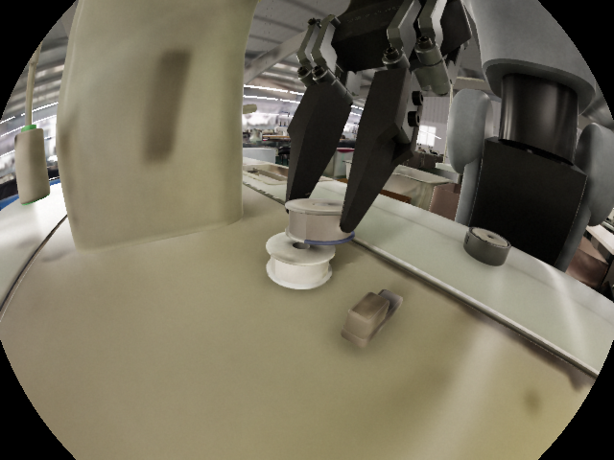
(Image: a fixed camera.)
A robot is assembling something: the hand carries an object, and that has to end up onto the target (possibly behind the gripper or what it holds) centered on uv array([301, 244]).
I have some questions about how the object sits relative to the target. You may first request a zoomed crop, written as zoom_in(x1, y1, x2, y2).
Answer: zoom_in(230, 160, 390, 320)
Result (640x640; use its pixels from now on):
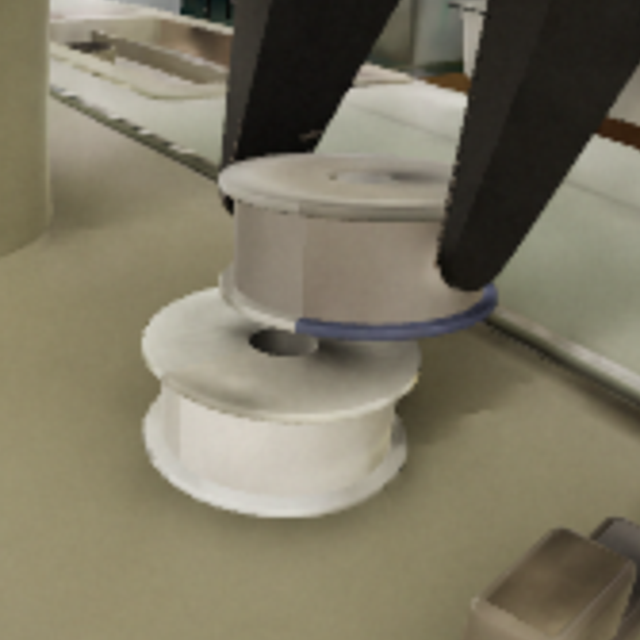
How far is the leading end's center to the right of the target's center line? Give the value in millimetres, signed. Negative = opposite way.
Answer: 6.4
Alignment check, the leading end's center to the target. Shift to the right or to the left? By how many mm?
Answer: Left, 6.4 mm
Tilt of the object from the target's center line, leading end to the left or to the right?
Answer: Right
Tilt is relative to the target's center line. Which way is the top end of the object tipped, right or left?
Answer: It's tipped left.
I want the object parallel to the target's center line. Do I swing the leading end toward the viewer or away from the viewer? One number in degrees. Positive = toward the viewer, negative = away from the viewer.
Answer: -6
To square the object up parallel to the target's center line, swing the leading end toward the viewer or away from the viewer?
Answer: Away
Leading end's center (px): [358, 291]
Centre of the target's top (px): [283, 338]
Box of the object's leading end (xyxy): [218, 252, 496, 342]
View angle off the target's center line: 63°
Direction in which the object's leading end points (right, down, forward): [-0.03, 0.95, 0.30]
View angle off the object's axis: 72°
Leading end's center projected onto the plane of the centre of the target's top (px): [353, 333]
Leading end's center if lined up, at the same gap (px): [286, 296]
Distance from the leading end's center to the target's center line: 6.9 mm
